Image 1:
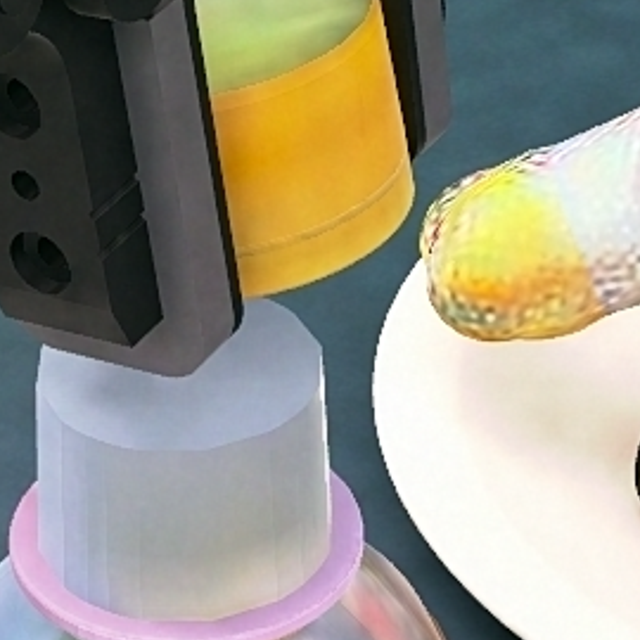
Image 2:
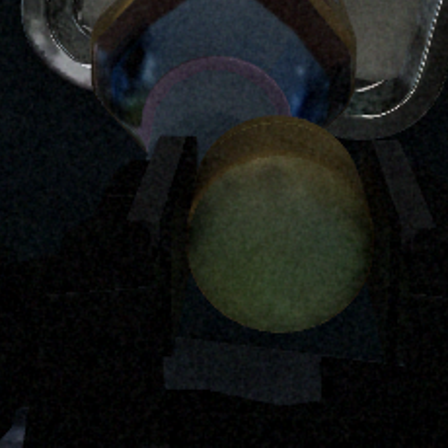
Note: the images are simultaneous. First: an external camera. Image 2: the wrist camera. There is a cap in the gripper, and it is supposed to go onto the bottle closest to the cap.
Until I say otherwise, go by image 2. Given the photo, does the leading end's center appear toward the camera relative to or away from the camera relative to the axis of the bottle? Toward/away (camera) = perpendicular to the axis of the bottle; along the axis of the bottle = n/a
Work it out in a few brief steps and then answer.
Image 2: leading end at (277, 196), bottle at (212, 173)
Image 1: leading end at (245, 218), bottle at (179, 365)
Let g be the gap along the axis, d the offset away from image 2's camera, and s the offset to the right in image 2
s ≈ 12.9 mm
In image 2 it looks 2.7 mm out along the axis: 0.5 g + 0.86 d - 0.07 s = 2.7
In image 1 it looks 13.6 mm out along the axis: 0.82 g - 0.35 d + 0.46 s = 13.6
Solving: g = 8.9 mm, d = -1.0 mm
Answer: toward
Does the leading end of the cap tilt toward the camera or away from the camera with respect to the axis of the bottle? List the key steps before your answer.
If it were straight, the cap would be seen about 31° from end-on
It's seen about 21° from end-on
Its rear end leans 31 - 21 = 10° toward the camera, so its leading end points away from the camera
Answer: away
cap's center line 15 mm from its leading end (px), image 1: (216, 77)
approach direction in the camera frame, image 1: [0.09, 0.84, 0.53]
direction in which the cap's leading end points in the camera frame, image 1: [0.23, 0.87, 0.43]
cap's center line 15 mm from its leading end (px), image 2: (278, 229)
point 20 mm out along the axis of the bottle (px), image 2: (205, 231)
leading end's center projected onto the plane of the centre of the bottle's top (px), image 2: (276, 172)
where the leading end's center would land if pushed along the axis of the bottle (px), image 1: (249, 296)
